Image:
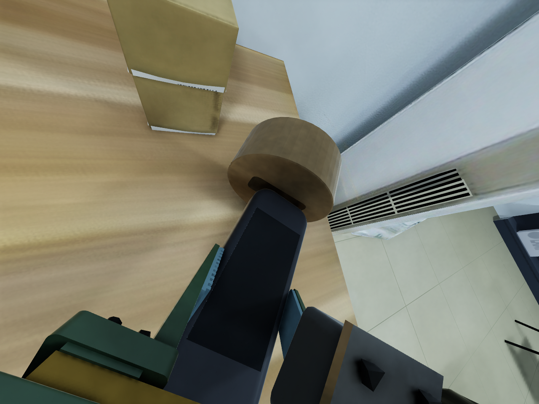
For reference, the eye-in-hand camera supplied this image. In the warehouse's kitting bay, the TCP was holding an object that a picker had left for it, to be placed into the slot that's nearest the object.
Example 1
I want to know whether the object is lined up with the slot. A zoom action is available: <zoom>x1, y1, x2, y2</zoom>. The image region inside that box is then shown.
<zoom>70, 74, 400, 404</zoom>
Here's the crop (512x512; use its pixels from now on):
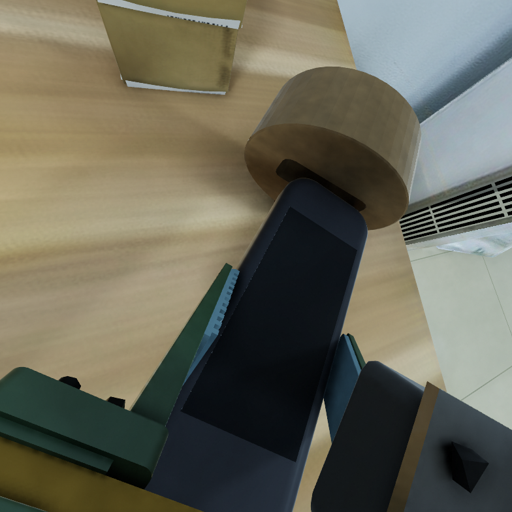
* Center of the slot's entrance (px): (320, 189)
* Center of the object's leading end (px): (329, 200)
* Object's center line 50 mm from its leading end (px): (302, 264)
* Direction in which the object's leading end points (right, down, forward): [0.35, -0.72, 0.60]
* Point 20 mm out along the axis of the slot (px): (310, 214)
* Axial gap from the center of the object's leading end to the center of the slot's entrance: 4.3 mm
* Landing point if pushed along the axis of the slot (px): (331, 195)
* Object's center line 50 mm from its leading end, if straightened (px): (303, 269)
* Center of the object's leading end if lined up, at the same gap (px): (318, 194)
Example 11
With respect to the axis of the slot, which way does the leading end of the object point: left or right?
Right
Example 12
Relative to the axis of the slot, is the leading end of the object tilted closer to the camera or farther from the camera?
Farther
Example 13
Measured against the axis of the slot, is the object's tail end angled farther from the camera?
No
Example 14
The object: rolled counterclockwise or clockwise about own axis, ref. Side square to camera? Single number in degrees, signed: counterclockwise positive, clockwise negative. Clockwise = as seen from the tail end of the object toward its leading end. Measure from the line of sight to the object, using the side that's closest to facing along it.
-18
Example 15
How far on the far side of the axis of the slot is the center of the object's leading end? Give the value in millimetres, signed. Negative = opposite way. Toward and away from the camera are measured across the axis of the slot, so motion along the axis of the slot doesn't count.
1.8
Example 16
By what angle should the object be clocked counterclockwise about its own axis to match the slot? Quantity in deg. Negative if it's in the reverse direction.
0
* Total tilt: 9°
